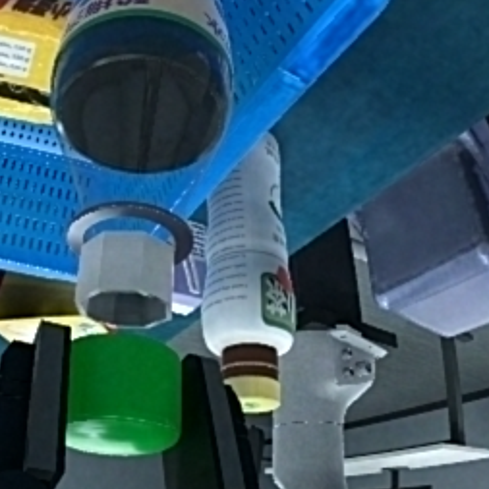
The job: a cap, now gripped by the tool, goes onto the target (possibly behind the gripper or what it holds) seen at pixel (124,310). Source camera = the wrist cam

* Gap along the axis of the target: 14 mm
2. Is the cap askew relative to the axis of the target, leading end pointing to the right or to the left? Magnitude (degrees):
Left, 1 degree
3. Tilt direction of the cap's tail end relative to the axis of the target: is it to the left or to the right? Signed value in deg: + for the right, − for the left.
1
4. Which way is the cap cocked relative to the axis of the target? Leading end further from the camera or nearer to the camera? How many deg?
Further, 9 degrees
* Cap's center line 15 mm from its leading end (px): [114, 422]
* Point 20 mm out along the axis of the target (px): [118, 388]
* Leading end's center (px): [118, 364]
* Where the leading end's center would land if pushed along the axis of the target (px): [122, 312]
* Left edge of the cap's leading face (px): [55, 359]
